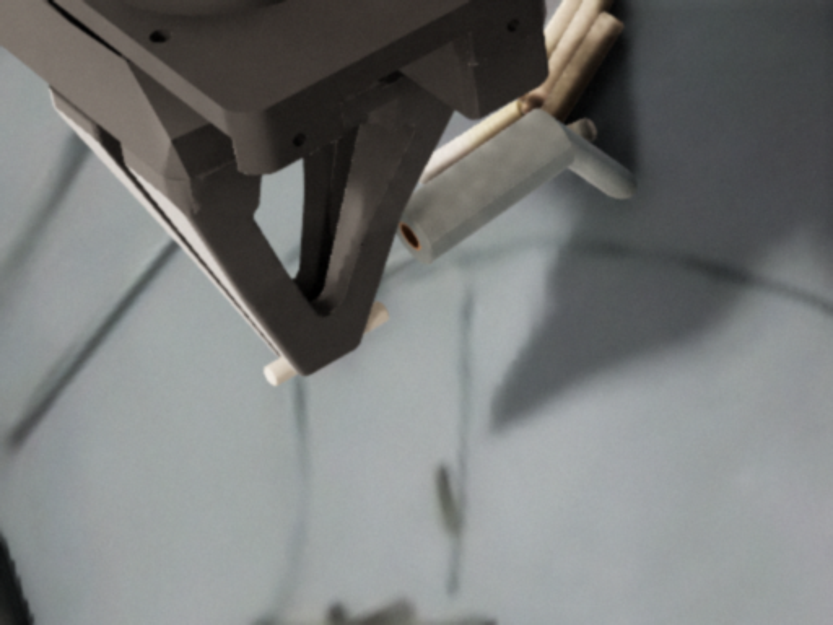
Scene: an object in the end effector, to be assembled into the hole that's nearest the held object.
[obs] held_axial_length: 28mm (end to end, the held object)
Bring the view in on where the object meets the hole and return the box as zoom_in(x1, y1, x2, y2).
zoom_in(230, 210, 500, 480)
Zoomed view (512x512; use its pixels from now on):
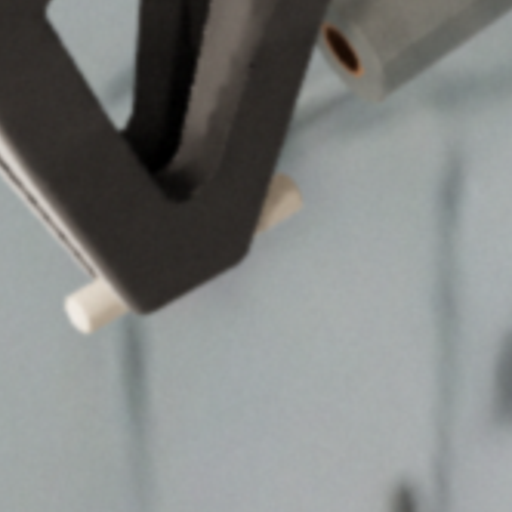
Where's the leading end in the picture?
[292, 189]
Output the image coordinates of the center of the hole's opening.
[342, 49]
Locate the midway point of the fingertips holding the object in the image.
[173, 274]
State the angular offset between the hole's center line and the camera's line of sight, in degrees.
72°
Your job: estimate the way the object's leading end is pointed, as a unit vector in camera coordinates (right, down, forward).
[0.80, -0.47, 0.37]
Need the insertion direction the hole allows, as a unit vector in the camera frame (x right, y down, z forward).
[0.78, -0.55, 0.30]
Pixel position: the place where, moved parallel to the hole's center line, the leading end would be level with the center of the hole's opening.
[384, 124]
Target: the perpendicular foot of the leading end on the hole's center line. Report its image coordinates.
[249, 114]
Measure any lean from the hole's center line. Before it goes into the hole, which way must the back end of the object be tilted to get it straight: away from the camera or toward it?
The back end must be tilted 4° away from the camera.
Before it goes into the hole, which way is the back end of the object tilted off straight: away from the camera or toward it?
The back end is tilted 4° toward the camera.
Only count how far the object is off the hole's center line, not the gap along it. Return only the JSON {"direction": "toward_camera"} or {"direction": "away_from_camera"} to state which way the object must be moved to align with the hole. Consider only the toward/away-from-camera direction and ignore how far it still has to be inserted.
{"direction": "toward_camera"}
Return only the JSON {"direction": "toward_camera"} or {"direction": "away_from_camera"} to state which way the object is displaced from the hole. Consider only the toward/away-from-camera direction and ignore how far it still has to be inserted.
{"direction": "away_from_camera"}
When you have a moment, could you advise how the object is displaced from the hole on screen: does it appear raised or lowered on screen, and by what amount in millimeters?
Lowered, 9 mm
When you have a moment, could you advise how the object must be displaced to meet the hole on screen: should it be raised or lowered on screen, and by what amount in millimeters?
Raised, 9 mm
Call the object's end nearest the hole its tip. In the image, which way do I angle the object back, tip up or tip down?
Tip up
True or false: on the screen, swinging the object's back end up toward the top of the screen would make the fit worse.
True
